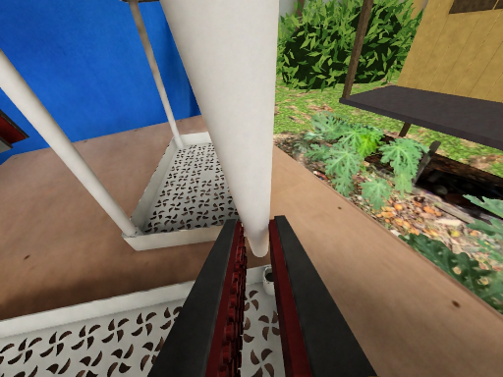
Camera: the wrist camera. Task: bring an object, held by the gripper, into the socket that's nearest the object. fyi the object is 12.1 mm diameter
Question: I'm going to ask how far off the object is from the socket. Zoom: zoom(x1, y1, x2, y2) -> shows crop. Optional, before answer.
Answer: zoom(210, 170, 330, 290)
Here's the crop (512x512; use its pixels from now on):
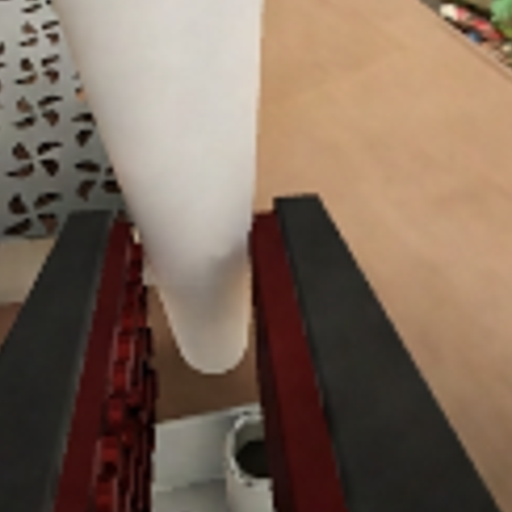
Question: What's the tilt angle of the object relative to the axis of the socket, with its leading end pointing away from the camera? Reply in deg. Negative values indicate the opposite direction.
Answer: +20.7
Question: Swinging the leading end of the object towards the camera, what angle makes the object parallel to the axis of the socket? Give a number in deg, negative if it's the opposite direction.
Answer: +20.7
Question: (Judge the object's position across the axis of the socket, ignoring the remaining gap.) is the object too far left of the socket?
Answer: yes
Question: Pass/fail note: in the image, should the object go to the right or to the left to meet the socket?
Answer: To the right
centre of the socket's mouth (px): (262, 448)
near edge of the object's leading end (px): (213, 374)
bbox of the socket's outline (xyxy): [232, 419, 292, 479]
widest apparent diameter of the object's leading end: 72 px
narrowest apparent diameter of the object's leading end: 69 px
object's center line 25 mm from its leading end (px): (207, 304)
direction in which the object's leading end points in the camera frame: [0.07, 0.48, 0.87]
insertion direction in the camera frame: [0.07, 0.76, 0.64]
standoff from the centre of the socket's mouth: 42 mm
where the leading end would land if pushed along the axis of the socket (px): (221, 446)
